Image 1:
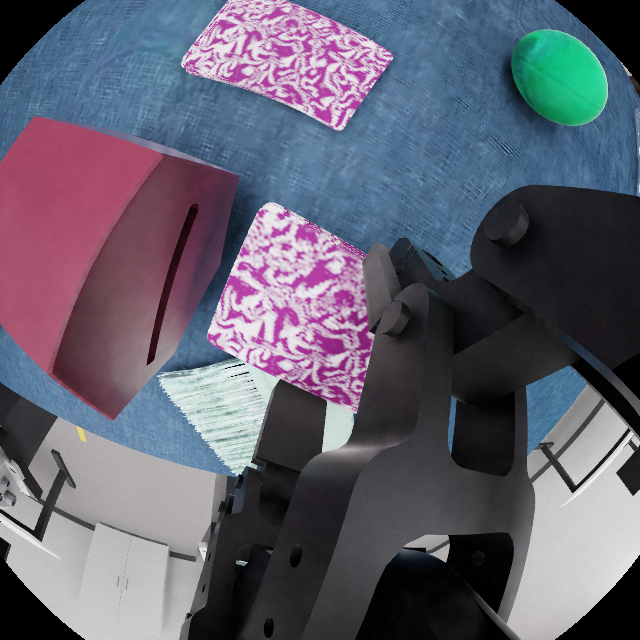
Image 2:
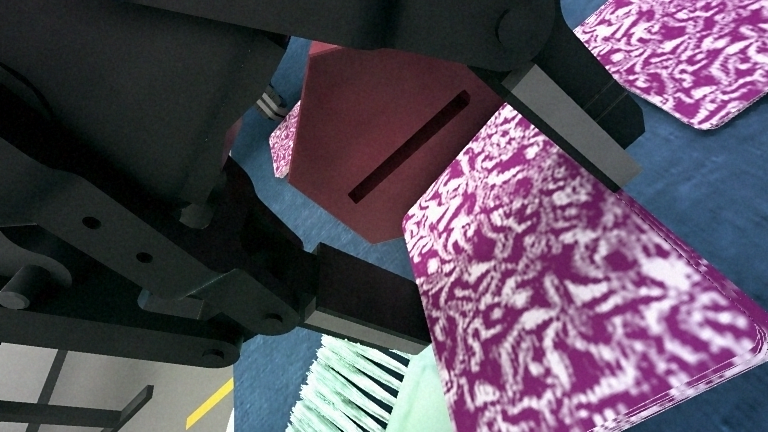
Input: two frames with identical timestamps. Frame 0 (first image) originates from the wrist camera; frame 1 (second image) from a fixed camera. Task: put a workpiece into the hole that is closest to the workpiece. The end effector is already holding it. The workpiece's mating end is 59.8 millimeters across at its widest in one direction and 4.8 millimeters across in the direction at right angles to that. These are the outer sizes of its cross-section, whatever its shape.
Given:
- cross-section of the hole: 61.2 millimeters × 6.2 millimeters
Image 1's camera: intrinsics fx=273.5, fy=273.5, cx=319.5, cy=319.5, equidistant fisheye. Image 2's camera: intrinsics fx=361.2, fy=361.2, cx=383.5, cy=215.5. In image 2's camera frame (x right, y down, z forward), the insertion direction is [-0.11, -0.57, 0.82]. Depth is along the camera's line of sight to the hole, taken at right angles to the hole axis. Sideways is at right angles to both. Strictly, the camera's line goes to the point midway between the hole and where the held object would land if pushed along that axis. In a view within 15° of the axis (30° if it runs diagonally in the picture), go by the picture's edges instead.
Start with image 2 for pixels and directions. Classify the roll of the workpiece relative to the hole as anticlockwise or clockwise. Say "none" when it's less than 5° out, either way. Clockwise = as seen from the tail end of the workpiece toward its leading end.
Anticlockwise
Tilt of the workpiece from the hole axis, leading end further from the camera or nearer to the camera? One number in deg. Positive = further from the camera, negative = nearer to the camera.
-2.8
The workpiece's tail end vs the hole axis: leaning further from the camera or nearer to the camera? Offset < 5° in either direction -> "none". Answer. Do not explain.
none
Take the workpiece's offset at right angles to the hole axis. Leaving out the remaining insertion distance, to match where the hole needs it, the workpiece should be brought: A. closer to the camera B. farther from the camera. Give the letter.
A
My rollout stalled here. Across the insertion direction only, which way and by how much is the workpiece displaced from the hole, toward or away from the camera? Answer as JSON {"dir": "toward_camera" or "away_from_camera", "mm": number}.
{"dir": "away_from_camera", "mm": 6.8}
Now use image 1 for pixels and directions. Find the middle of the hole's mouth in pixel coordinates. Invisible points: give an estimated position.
(165, 294)
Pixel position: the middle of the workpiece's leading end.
(227, 279)
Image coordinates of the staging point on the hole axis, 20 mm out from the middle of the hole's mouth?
(217, 323)
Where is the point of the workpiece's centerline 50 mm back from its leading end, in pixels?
(357, 348)
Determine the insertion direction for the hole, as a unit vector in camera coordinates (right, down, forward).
[-0.88, -0.46, -0.14]
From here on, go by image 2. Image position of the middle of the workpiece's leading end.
(453, 167)
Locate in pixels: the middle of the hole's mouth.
(405, 150)
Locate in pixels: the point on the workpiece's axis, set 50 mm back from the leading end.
(508, 268)
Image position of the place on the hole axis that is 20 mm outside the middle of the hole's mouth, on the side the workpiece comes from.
(415, 175)
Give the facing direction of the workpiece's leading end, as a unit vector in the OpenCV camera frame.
[-0.12, -0.60, 0.79]
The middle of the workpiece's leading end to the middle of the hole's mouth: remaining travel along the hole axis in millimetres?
15.4 mm
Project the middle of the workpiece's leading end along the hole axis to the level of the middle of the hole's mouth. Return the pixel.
(443, 149)
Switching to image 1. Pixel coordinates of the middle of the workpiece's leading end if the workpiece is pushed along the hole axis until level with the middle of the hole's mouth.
(189, 259)
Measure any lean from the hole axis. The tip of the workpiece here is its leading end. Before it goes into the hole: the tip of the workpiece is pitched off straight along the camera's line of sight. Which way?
Toward the lens
